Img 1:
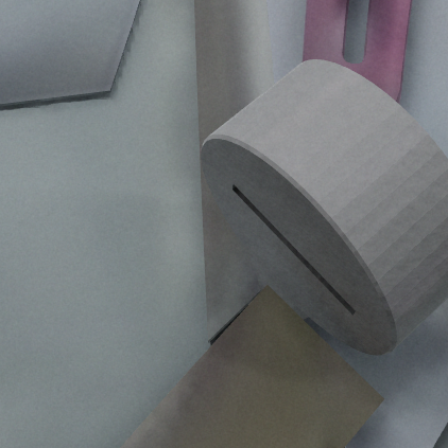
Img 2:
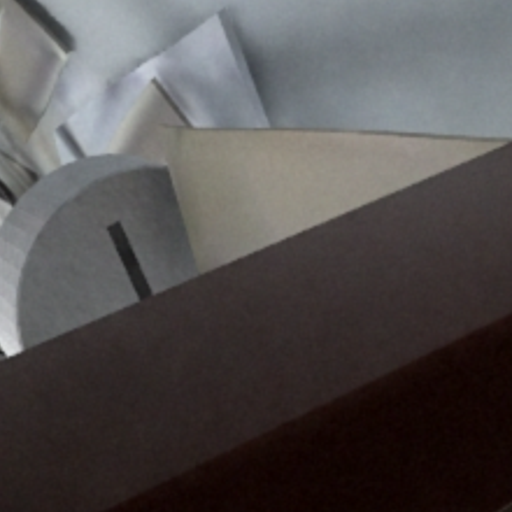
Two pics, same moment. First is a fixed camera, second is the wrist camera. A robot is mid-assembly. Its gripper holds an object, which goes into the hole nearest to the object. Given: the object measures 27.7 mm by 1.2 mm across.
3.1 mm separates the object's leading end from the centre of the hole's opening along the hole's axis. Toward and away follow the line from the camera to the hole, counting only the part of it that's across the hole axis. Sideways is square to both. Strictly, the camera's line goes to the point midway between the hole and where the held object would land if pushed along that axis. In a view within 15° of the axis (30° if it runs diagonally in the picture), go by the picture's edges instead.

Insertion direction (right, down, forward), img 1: [0.71, -0.59, 0.38]
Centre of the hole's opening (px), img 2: (145, 295)
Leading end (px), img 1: (326, 339)
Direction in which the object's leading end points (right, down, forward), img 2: [-0.40, 0.12, 0.91]
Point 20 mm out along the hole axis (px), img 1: (200, 329)
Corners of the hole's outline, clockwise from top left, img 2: (106, 227), (119, 220), (183, 360), (170, 368)
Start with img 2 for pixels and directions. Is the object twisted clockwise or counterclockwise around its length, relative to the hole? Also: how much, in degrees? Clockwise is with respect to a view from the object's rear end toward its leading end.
Clockwise, 9.0°
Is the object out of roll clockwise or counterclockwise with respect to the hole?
Clockwise
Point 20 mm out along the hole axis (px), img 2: (189, 320)
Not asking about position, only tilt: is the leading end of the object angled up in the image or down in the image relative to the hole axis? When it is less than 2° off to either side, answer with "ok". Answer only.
ok
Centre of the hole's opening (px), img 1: (292, 248)
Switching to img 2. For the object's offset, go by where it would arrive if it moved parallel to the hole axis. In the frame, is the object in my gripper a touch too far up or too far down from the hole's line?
up
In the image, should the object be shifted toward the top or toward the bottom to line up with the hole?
Toward the bottom
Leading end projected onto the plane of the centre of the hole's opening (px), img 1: (339, 328)
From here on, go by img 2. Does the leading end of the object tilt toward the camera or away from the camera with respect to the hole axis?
Away
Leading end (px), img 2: (179, 198)
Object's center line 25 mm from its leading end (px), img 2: (220, 206)
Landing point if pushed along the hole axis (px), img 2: (173, 195)
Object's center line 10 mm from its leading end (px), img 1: (290, 384)
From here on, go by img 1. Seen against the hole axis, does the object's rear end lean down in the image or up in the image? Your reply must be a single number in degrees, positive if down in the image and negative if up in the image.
7.1
